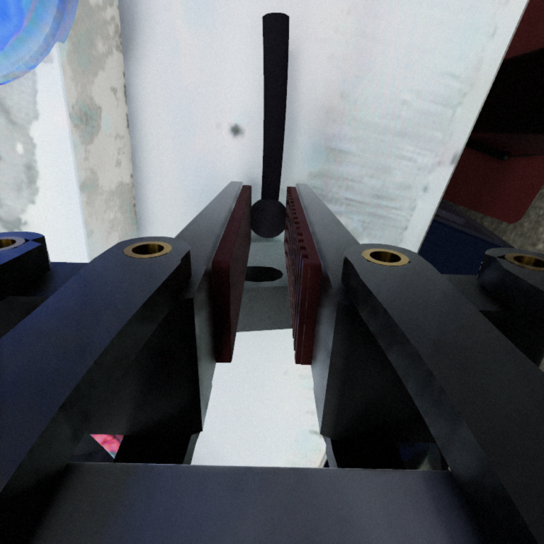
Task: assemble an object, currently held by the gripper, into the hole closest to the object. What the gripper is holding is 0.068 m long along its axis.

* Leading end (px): (267, 238)
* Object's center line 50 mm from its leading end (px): (271, 83)
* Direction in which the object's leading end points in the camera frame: [-0.03, 0.93, 0.35]
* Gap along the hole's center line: 13 mm
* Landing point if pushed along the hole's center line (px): (267, 271)
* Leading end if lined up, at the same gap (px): (257, 239)
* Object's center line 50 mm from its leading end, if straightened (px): (271, 82)
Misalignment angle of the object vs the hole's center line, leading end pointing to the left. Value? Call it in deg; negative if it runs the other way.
0
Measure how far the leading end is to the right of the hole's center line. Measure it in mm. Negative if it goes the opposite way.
4
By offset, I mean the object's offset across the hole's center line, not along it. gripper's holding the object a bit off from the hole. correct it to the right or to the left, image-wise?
to the left
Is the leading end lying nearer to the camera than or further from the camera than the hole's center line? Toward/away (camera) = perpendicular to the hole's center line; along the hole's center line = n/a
Further
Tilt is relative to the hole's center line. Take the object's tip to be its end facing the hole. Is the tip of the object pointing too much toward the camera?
Yes
